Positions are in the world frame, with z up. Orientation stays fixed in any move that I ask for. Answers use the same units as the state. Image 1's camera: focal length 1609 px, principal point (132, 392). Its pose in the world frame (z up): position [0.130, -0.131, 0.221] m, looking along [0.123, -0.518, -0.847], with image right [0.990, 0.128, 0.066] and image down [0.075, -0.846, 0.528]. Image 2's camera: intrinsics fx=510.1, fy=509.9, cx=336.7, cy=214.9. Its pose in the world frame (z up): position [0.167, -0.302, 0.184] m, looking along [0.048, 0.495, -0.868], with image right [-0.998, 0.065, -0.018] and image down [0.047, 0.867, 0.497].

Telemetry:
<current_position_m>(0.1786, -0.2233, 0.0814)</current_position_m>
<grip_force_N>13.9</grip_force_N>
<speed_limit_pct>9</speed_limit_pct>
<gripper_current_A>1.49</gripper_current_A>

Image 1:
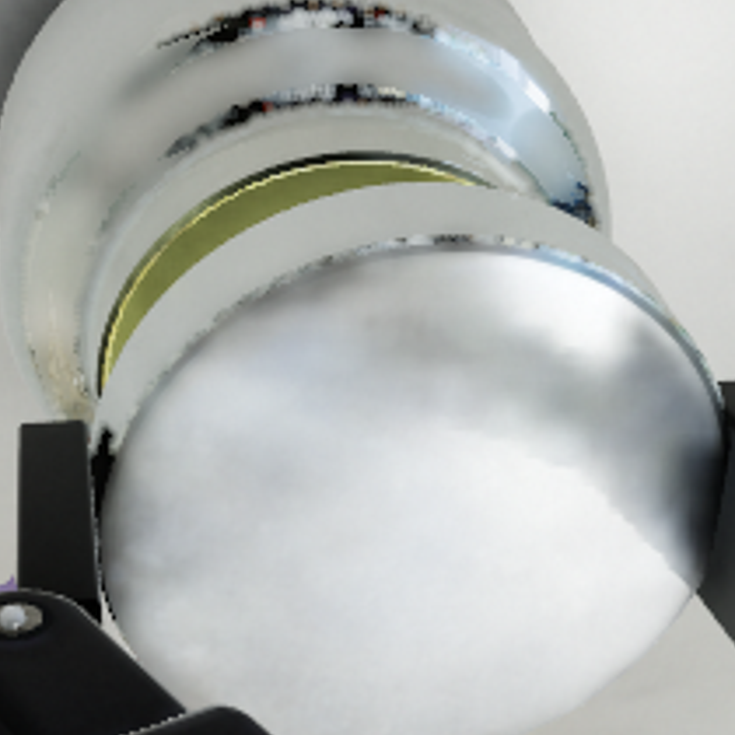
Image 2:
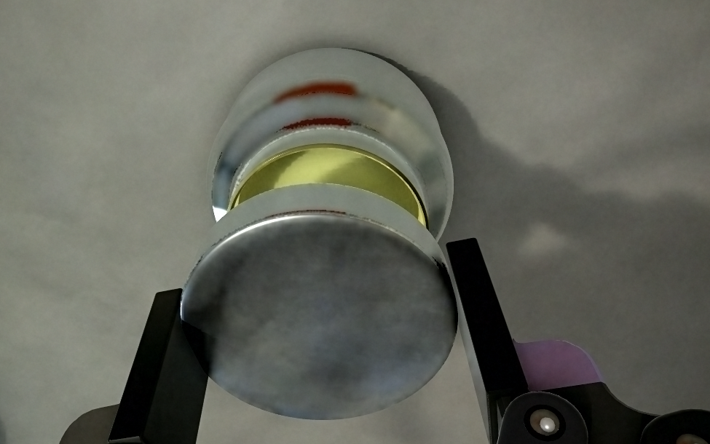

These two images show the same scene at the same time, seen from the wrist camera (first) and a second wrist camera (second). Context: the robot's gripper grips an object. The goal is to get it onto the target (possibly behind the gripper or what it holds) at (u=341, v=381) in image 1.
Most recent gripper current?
1.49 A
